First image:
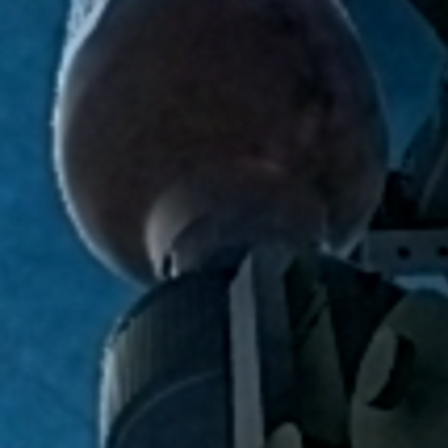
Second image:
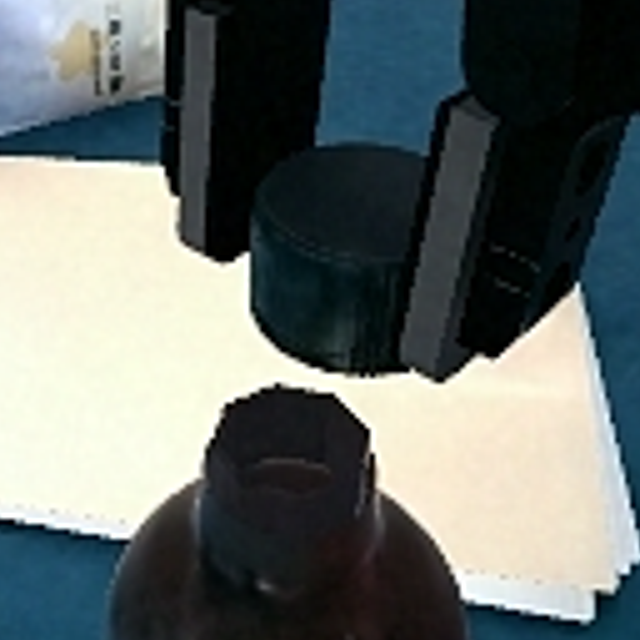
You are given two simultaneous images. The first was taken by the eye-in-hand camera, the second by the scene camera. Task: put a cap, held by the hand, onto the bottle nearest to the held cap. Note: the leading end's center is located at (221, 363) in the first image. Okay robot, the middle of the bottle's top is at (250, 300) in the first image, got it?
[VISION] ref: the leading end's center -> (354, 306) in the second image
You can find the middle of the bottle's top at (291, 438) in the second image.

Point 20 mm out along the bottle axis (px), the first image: (265, 390)
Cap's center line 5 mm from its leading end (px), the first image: (224, 389)
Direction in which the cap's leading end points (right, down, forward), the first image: [-0.06, -0.39, 0.92]
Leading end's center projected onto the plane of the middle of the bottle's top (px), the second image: (344, 419)
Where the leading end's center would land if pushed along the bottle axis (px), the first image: (209, 262)

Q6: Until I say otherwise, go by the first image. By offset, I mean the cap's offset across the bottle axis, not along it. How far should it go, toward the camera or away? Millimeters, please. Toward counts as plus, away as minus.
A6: -8 mm

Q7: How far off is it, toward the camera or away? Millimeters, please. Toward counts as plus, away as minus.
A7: +8 mm

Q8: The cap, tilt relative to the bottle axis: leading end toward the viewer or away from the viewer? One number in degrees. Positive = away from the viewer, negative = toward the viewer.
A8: 1

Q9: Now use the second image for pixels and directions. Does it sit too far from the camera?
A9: Yes.

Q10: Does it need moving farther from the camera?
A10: No.
